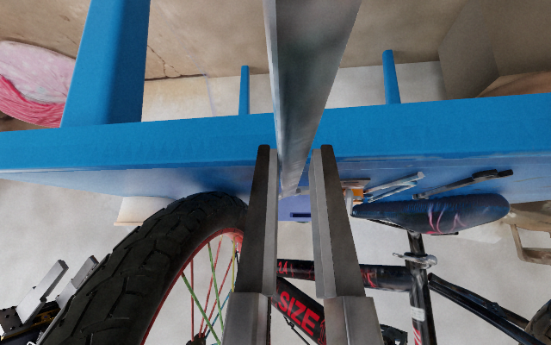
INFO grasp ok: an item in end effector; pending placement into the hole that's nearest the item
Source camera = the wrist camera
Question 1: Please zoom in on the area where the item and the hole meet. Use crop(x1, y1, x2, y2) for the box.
crop(240, 150, 340, 250)
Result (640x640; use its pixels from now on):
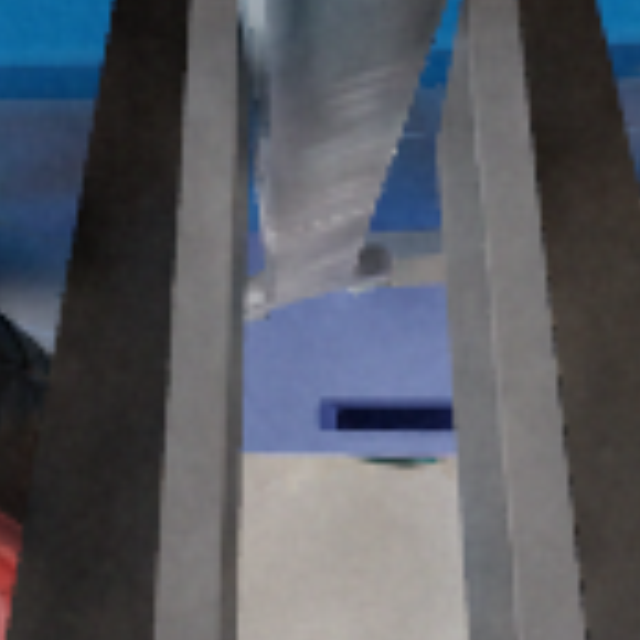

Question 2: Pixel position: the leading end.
(306, 293)

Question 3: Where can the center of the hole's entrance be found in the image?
(393, 415)

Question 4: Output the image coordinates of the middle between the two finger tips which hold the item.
(346, 69)

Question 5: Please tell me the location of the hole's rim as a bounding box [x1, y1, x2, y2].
[317, 399, 470, 431]

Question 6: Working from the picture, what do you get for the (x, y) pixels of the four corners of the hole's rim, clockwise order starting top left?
(317, 399), (469, 399), (470, 431), (317, 430)

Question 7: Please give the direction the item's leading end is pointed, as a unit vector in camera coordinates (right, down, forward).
[0.04, 0.22, 0.98]

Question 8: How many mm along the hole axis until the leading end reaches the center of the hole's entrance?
Unclear when looking along the axis: probably 35 to 63 mm. A look from the side would help.

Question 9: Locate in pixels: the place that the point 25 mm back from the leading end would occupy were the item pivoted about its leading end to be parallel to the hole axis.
(286, 271)

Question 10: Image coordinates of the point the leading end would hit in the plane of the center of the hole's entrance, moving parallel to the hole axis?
(332, 322)

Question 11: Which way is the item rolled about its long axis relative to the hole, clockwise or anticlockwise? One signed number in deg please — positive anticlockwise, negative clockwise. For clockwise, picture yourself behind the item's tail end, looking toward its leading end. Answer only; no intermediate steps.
15.6

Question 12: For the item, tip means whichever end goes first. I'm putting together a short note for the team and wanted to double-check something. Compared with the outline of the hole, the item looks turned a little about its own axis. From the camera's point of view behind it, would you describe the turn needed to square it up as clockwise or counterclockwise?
Clockwise

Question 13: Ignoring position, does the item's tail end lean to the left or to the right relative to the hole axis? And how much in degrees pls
right, 7.5°

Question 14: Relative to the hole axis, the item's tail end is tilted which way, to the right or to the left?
right

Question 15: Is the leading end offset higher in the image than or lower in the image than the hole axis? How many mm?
higher, 18 mm

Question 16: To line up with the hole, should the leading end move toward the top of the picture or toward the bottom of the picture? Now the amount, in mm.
down, 18 mm

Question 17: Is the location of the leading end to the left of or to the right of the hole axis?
left

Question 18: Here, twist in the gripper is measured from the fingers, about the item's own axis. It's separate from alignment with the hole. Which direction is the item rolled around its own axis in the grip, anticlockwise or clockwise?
anticlockwise
